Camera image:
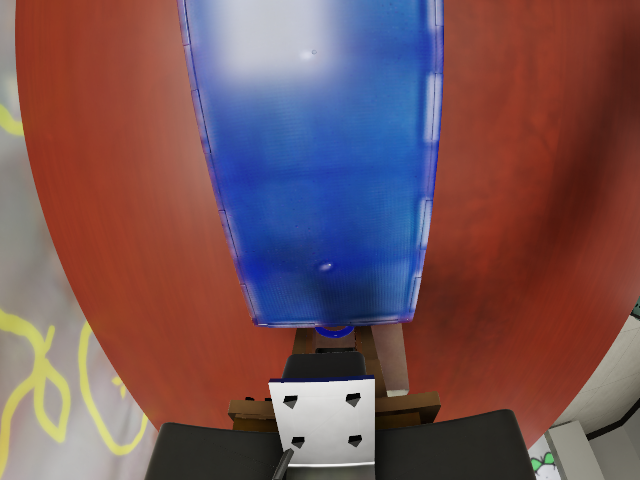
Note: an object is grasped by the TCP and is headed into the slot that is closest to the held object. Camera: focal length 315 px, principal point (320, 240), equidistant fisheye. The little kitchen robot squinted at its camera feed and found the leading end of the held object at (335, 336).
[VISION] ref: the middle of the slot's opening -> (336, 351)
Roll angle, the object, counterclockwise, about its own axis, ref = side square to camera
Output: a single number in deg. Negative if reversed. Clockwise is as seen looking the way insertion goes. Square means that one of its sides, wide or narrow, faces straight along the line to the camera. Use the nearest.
-2
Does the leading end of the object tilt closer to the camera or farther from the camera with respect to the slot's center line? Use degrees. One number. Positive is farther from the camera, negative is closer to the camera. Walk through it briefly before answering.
If it were straight, the object would be seen about 27° from end-on
It's seen about 37° from end-on
Its rear end leans 37 - 27 = 10° farther from the camera, so its leading end points closer to the camera
Answer: -10
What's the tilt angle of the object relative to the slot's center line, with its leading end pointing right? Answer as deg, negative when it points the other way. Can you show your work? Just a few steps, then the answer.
Leading end at (335, 336)
50 mm back along its center line: (330, 266)
If it were straight, that would be at (330, 282)
The difference has a component of 1.5 px right
At about 2.38 px/mm, that's 1.5 / 2.38 = 0.6 mm
Its rear end leans asin(0.6 / 50) = 1° that way, so its leading end points left
Answer: -1
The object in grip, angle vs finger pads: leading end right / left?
left
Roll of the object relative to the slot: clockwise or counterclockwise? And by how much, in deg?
counterclockwise, 1°
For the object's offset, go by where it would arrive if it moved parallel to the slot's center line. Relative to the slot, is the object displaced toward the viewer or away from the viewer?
Away from the viewer
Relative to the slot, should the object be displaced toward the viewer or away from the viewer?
Toward the viewer
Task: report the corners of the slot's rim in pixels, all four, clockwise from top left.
(318, 348), (354, 347), (355, 354), (317, 354)
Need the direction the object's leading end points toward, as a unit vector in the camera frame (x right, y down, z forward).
[0.07, 0.81, 0.58]
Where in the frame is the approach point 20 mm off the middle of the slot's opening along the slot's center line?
(335, 336)
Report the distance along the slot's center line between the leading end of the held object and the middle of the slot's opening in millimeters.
16.0 mm
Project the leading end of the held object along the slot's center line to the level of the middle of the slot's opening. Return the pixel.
(336, 348)
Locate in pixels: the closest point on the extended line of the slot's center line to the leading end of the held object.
(335, 339)
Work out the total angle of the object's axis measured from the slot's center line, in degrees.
10°
